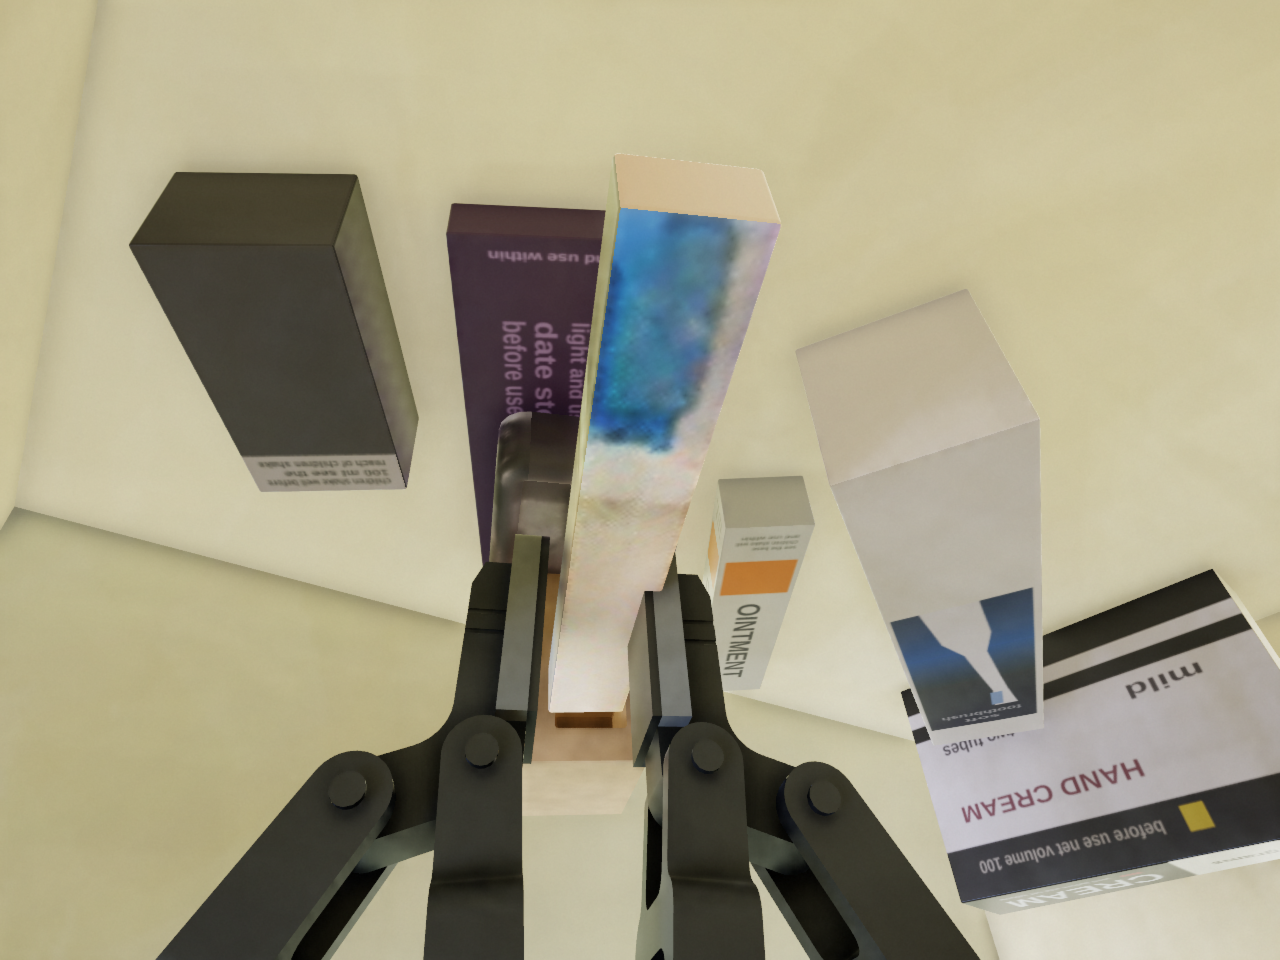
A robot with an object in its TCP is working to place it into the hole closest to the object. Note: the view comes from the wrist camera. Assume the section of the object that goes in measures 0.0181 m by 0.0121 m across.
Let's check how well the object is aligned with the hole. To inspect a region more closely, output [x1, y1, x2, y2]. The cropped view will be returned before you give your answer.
[430, 550, 690, 810]
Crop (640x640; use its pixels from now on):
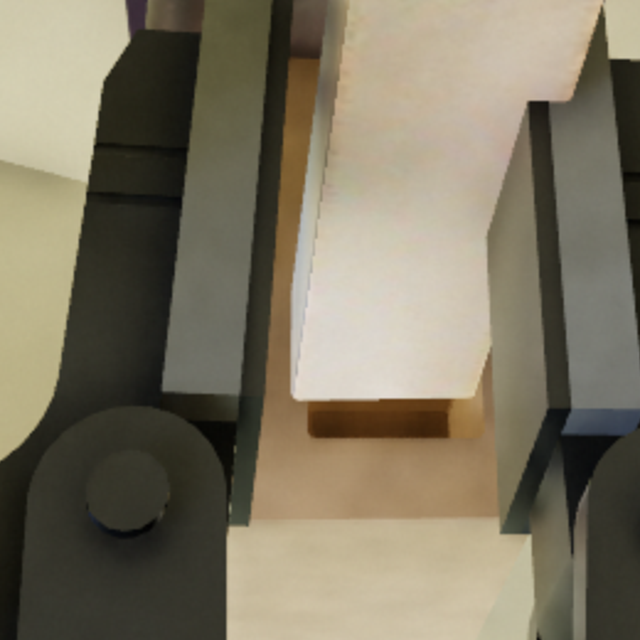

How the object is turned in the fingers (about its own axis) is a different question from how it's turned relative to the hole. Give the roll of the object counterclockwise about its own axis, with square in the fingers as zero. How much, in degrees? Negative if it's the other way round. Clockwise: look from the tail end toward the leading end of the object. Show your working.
Across its leading end, its midline runs from x=291, y=344 to x=471, y=343
Square in the fingers, that would run from x=291, y=340 to x=471, y=347
So it's rolled about 3° counterclockwise
=> 3

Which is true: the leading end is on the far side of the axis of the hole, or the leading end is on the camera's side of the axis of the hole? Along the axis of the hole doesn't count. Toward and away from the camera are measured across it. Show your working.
Leading end at x=382, y=343, hole at x=395, y=379
Gap along the axis ≈ 16.5 mm
Pushed straight in, it lands at x=365, y=408
Its miss has a component of 35.7 px towards the camera
Scale that way ≈ 9.0 px/mm
Offset = 35.7 / 9.0 = 4.0 mm
=> Camera's side

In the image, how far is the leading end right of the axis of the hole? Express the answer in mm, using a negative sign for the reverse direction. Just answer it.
-2.4

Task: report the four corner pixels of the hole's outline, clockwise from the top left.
x=308, y=322, x=478, y=324, x=485, y=438, x=307, y=438

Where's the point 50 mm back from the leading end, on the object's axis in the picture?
x=443, y=75

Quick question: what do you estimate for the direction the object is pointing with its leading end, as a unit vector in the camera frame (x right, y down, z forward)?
[-0.15, 0.64, 0.76]
